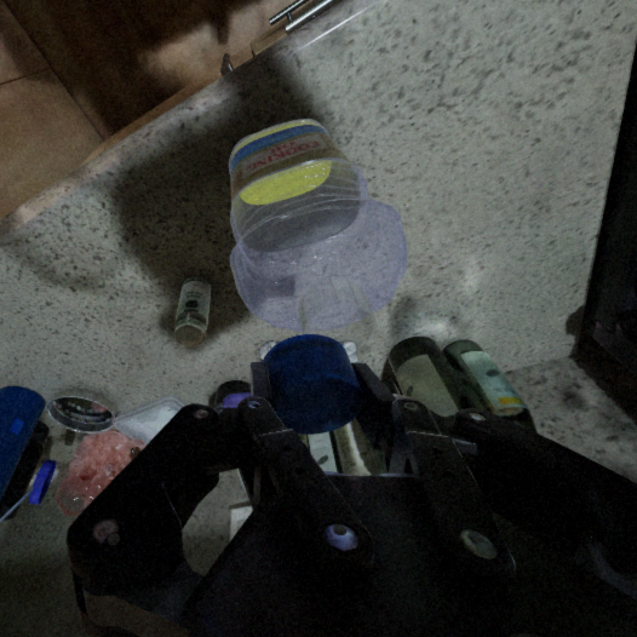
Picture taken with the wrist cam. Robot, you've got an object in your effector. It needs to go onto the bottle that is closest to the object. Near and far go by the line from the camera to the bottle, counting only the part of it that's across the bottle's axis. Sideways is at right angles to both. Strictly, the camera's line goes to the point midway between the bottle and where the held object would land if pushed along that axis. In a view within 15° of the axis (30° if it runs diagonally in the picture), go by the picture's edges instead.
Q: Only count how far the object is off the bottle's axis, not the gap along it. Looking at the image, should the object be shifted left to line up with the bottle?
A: No

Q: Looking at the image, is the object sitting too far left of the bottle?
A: Yes

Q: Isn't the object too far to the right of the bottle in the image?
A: No
